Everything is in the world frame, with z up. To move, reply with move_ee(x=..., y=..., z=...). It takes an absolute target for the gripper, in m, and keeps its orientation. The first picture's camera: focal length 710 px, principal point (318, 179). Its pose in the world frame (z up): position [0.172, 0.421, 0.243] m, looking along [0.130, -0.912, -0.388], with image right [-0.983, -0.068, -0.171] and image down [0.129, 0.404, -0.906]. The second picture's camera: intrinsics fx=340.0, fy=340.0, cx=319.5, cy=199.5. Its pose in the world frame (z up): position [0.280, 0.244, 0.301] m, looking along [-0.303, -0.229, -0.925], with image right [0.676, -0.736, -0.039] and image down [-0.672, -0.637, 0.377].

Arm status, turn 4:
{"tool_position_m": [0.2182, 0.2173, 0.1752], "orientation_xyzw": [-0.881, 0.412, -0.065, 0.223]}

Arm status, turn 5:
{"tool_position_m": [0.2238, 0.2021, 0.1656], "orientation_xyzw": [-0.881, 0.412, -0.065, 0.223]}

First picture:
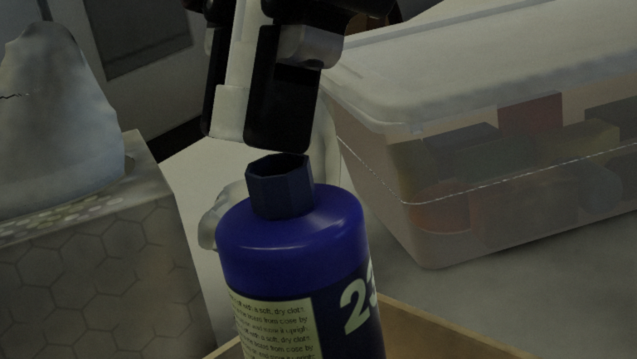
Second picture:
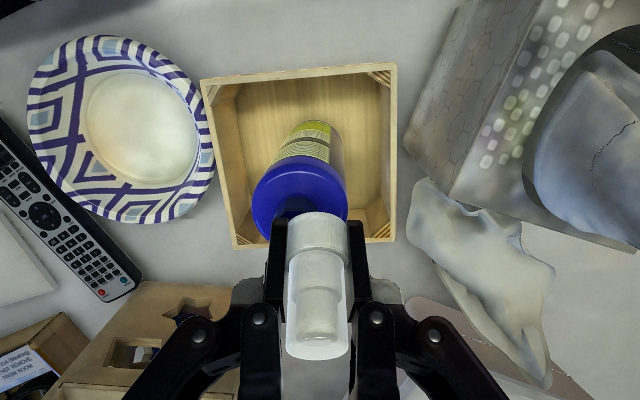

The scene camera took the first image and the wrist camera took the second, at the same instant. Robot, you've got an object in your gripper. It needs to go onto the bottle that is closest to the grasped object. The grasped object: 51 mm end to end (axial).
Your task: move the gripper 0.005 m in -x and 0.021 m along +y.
move_ee(x=0.2188, y=0.2231, z=0.1656)
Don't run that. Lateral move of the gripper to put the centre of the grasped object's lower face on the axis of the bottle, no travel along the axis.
move_ee(x=0.2154, y=0.2082, z=0.1656)
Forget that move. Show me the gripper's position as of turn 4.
[0.2182, 0.2173, 0.1752]
